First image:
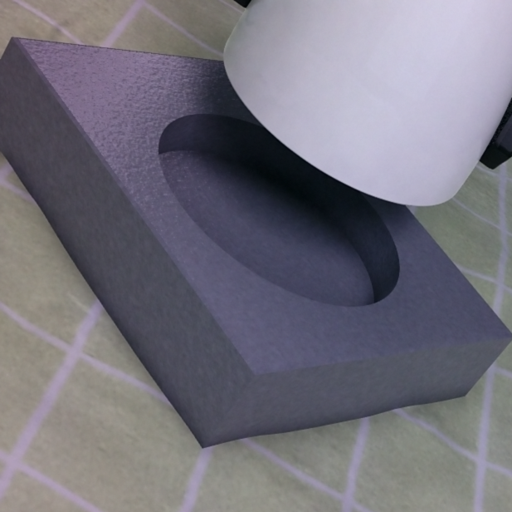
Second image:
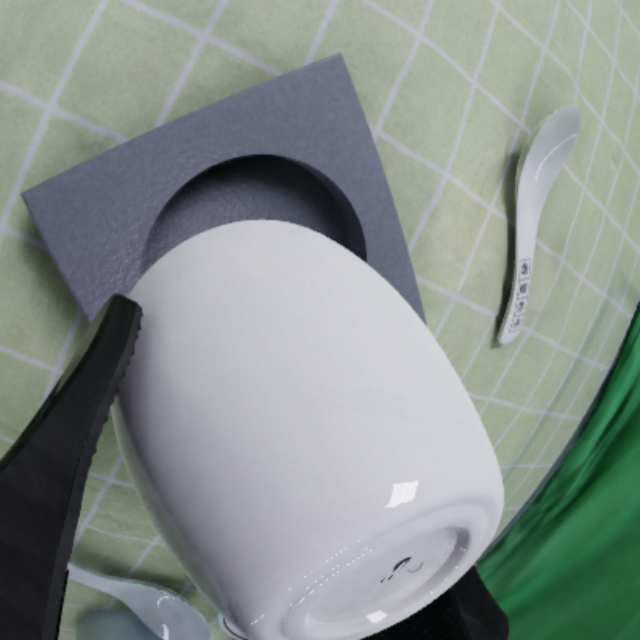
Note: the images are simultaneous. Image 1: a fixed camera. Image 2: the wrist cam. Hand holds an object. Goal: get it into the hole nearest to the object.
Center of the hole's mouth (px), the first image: (283, 206)
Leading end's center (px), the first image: (343, 117)
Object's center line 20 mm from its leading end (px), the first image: (379, 61)
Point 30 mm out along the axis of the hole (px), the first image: (337, 125)
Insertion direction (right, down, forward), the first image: [-0.54, 0.69, 0.48]
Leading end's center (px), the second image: (252, 357)
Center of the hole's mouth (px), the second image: (262, 276)
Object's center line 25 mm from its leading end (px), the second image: (282, 407)
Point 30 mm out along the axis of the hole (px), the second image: (292, 312)
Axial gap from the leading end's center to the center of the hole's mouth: 25.5 mm
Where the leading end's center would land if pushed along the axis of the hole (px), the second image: (234, 319)
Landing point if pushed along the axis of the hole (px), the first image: (298, 183)
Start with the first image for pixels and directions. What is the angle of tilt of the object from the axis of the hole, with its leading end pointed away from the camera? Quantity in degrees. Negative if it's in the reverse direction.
1
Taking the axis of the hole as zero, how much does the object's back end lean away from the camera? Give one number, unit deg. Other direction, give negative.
-1
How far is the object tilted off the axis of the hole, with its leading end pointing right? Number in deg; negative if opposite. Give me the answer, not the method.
2
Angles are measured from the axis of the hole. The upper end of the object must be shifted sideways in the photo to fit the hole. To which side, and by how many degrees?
Right, 2°
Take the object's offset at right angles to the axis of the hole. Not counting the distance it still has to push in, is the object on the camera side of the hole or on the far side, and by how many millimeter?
On the far side, 17.1 mm.
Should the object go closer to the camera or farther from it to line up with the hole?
Closer
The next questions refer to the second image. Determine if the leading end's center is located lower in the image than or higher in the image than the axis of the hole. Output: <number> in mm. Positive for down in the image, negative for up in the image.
14.4
